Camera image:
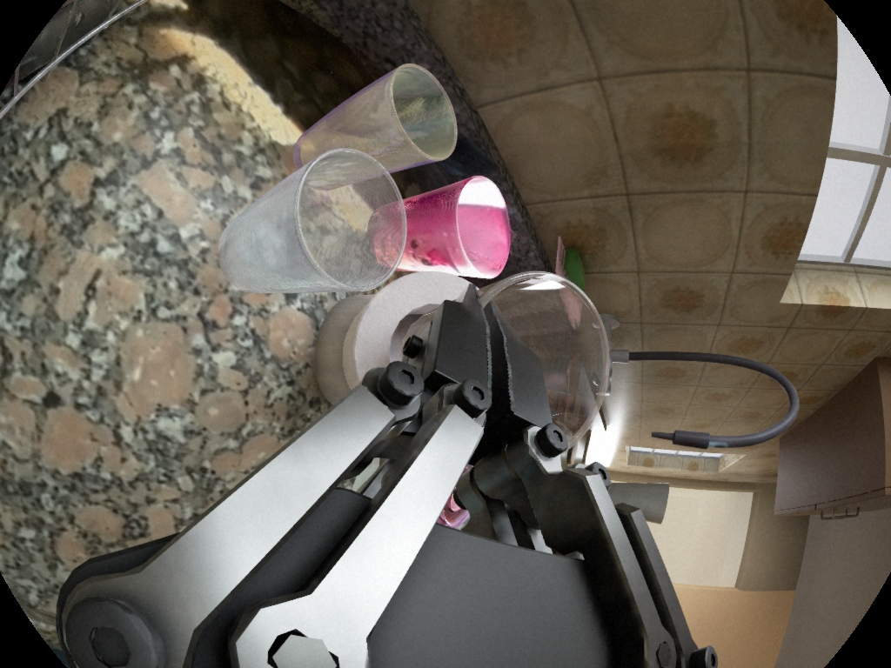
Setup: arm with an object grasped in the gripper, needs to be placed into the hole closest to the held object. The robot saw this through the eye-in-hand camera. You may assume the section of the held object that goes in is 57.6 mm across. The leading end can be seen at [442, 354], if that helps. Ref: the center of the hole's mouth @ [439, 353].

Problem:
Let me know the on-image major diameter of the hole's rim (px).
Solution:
101 px
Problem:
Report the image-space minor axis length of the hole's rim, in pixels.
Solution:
94 px
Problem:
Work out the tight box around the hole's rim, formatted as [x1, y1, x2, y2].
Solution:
[388, 304, 484, 404]
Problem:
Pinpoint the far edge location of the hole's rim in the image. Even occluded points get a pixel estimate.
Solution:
[483, 348]
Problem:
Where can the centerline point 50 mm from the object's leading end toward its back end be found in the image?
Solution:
[484, 361]
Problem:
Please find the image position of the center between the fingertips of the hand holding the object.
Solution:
[473, 291]
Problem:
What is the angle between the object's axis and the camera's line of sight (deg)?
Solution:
22 deg
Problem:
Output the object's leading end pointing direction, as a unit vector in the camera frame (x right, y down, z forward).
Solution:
[-0.38, 0.00, 0.93]
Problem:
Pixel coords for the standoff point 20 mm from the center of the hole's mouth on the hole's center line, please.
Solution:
[453, 352]
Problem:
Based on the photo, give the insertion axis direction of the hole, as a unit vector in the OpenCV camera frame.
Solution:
[-0.38, 0.10, 0.92]
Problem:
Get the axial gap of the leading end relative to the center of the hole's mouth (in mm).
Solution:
4.4 mm
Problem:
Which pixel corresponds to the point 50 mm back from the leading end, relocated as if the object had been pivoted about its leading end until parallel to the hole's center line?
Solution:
[485, 349]
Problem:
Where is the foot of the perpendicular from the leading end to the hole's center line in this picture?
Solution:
[441, 353]
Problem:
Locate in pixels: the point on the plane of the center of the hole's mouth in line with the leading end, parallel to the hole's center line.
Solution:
[439, 355]
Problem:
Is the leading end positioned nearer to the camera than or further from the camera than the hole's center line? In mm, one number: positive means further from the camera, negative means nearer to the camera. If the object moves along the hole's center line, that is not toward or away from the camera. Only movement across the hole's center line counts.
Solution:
0.0
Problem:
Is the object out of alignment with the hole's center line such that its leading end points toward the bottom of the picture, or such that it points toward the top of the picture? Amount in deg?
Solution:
up, 6 deg
